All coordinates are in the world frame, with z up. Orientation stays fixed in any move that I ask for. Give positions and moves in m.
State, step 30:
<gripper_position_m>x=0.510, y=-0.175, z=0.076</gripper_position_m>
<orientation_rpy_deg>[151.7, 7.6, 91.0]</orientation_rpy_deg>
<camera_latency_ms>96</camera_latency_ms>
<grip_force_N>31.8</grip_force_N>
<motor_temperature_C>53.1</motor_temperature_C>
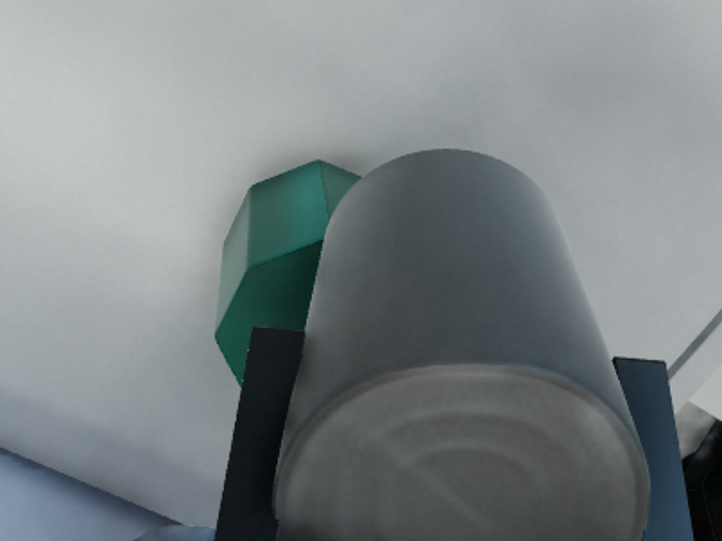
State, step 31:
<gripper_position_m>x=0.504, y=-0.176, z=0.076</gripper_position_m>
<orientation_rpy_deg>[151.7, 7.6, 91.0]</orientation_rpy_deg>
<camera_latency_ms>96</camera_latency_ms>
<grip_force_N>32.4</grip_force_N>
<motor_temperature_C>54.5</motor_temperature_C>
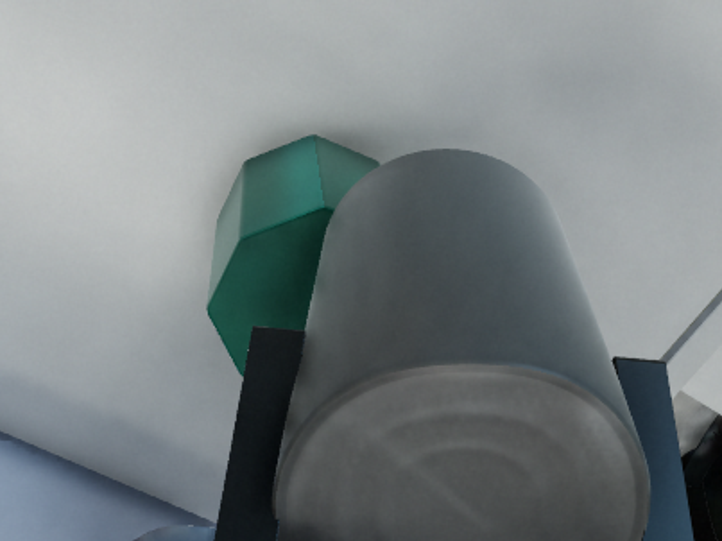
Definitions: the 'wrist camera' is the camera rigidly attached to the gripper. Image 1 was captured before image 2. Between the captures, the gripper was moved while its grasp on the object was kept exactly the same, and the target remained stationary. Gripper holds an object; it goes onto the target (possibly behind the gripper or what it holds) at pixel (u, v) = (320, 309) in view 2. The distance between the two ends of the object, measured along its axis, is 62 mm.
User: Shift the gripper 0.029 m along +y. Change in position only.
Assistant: x=0.000, y=0.029, z=0.000

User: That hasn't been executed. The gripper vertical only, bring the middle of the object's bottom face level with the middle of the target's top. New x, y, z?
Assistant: x=0.504, y=-0.176, z=0.072
